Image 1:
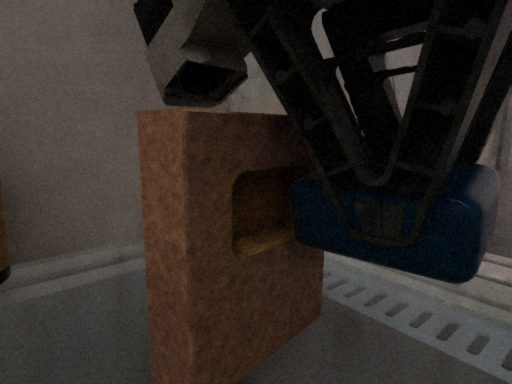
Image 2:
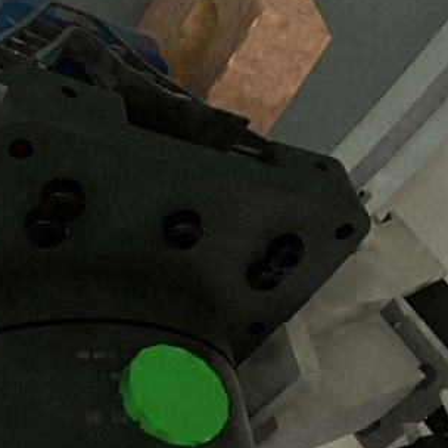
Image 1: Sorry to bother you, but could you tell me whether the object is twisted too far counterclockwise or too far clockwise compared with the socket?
Counterclockwise

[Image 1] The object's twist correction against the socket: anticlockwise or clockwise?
The twist correction is clockwise.

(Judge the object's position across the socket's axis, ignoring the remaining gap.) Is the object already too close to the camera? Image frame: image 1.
No

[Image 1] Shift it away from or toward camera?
Toward

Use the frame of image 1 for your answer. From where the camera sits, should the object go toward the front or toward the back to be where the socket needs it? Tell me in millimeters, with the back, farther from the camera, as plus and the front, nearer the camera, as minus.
-17.3 mm

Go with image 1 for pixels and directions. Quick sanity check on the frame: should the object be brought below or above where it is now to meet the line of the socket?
Below
